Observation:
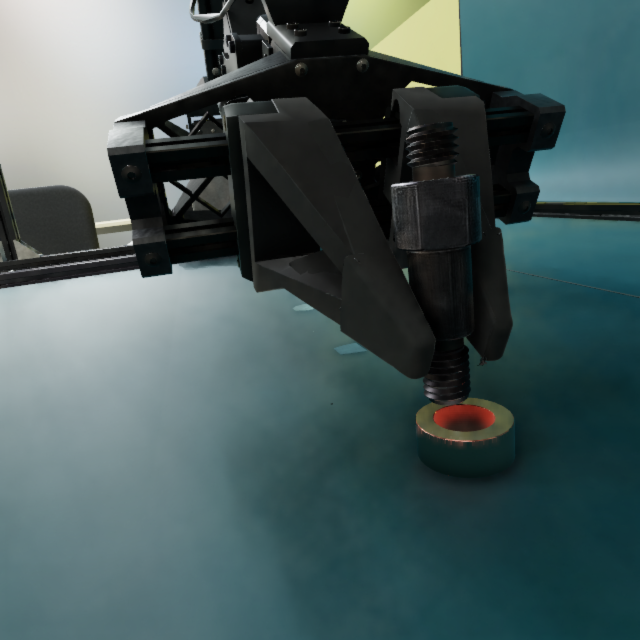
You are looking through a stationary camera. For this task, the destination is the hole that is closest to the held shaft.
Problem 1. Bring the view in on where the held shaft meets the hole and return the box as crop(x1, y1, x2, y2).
crop(320, 210, 580, 470)
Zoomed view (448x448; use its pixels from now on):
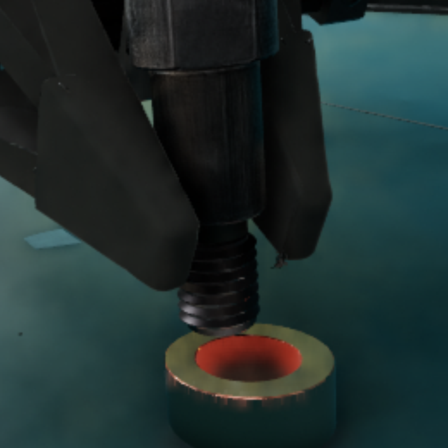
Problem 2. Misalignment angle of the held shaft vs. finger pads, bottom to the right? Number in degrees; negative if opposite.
+1
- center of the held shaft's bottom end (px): (217, 322)
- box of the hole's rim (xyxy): [195, 335, 300, 381]
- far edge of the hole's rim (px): (245, 335)
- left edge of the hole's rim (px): (195, 356)
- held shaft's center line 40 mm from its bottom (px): (201, 57)
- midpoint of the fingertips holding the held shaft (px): (235, 208)
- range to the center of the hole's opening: 13.8 cm
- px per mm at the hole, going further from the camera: 3.0
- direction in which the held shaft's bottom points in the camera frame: [0.12, 0.96, 0.26]
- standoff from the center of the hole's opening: 6 mm
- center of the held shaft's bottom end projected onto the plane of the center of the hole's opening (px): (219, 358)
